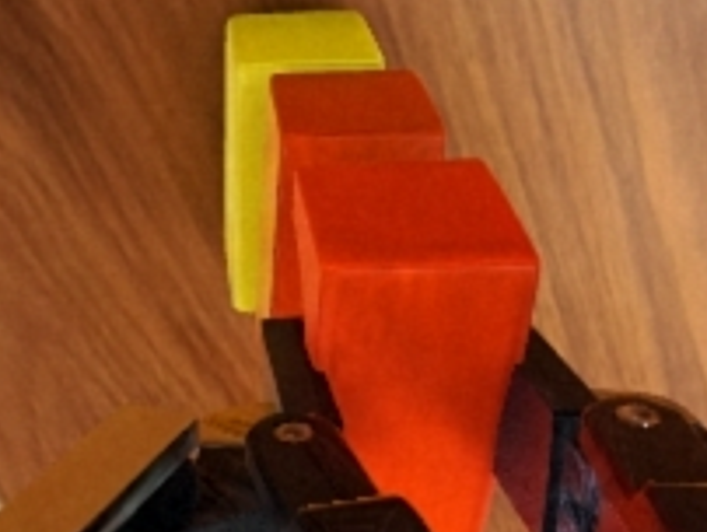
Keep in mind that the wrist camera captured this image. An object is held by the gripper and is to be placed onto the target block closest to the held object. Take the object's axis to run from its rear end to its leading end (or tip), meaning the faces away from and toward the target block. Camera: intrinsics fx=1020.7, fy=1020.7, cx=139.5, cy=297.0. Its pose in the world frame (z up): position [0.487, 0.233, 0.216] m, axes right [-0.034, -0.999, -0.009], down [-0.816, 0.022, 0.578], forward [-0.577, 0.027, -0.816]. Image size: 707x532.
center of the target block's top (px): [349, 278]
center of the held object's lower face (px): [372, 311]
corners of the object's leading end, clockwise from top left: [293, 162], [484, 153], [438, 434], [282, 440]
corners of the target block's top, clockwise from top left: [277, 133], [451, 129], [409, 399], [264, 402]
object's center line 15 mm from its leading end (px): [389, 368]
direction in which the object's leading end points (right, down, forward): [0.00, -0.59, 0.81]
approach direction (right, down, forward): [0.01, -0.58, 0.82]
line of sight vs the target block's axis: 36°
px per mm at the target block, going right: 5.5
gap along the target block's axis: 16 mm
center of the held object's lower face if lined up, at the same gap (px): [363, 330]
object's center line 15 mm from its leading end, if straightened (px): [389, 367]
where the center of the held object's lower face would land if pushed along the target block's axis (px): [357, 260]
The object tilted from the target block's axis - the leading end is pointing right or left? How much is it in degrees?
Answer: 0°
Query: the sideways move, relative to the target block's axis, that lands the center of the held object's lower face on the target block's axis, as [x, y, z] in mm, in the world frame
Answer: [-3.9, 1.1, 0.0]
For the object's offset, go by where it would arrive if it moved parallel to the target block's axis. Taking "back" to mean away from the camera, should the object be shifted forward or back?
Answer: back
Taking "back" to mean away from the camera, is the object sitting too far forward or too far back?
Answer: too far forward
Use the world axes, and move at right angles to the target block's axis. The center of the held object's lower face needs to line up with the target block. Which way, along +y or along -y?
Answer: +y
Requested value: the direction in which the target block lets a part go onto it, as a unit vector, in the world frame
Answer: [0.00, 0.00, -1.00]
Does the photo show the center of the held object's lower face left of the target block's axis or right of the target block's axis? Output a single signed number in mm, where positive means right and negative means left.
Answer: +2
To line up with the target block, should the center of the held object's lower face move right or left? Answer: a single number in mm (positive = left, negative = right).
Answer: +2
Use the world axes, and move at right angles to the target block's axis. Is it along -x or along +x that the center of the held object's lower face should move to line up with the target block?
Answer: -x
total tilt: 1°
